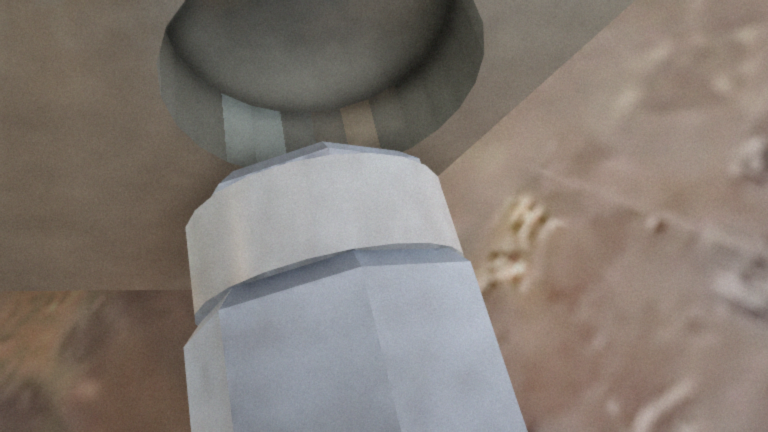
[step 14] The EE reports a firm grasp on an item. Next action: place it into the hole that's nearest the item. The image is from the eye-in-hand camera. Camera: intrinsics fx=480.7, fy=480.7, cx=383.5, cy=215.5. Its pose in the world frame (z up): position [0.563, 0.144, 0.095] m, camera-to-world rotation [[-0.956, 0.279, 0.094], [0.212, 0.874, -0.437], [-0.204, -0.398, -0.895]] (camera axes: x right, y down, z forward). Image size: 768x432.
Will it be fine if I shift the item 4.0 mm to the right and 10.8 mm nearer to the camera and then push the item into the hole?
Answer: Not yet. Swing the item's tail end 4° nearer to the camera, pivoting on its leading end. Then make that move, and slide it straight in.
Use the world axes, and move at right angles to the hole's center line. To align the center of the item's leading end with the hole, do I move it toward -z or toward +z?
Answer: +z
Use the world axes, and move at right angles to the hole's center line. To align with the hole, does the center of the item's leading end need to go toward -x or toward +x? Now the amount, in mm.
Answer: 6.2 mm -x
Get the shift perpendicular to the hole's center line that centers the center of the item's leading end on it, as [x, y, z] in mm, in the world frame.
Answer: [-6.2, 0.0, 9.7]
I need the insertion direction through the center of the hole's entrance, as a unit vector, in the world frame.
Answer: [0.00, -1.00, 0.00]
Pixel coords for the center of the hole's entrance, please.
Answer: [331, 88]
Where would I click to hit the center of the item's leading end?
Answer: [314, 198]
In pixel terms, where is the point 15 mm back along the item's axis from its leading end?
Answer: [342, 323]
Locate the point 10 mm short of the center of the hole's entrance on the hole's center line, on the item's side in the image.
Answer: [348, 169]
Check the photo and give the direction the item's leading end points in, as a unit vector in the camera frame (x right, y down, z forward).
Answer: [-0.25, -0.90, 0.37]
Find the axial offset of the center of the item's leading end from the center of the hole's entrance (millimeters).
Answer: 6.3
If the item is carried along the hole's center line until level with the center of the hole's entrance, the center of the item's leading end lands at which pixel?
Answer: [307, 154]
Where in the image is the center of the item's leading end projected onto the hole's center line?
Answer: [341, 137]
